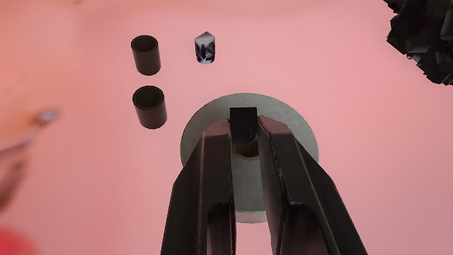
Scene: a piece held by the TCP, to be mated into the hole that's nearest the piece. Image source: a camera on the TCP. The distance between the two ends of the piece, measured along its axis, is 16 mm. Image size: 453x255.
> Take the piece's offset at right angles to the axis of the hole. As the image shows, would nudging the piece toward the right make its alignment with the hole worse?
No
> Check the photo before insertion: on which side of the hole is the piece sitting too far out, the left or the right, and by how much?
The left, 4 mm
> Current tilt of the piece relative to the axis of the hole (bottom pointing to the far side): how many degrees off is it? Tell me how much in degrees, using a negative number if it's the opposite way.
7
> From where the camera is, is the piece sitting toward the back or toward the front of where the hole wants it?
front
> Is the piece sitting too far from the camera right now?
No
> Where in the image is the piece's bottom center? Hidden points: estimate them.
(241, 134)
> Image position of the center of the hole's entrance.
(249, 143)
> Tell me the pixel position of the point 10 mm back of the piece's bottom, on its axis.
(242, 123)
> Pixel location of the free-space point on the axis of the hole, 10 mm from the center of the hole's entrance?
(251, 131)
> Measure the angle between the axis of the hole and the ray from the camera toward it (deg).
32
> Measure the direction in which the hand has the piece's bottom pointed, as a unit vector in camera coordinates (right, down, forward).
[0.01, 0.47, 0.88]
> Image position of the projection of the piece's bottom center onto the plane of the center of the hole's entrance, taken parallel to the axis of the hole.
(240, 146)
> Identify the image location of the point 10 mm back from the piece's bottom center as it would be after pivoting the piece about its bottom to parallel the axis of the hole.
(243, 120)
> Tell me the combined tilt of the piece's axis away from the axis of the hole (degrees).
7
